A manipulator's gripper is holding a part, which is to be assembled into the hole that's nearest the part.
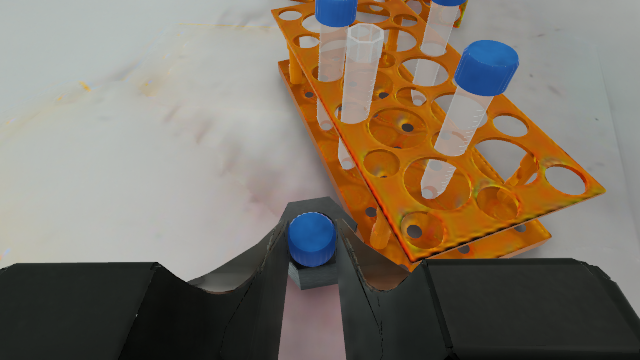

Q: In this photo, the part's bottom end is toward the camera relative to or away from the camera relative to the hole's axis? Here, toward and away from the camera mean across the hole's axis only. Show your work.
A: Lower end at [312, 244], hole at [314, 230]
Gap along the axis ≈ 14.6 mm
Pushed straight in, it lands at [313, 257]
Its miss has a component of 26.8 px toward the camera
Scale that way ≈ 1.81 px/mm
Offset = 26.8 / 1.81 = 14.8 mm
Final answer: toward
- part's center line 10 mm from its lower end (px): [311, 234]
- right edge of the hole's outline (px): [336, 228]
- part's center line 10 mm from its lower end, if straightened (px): [311, 234]
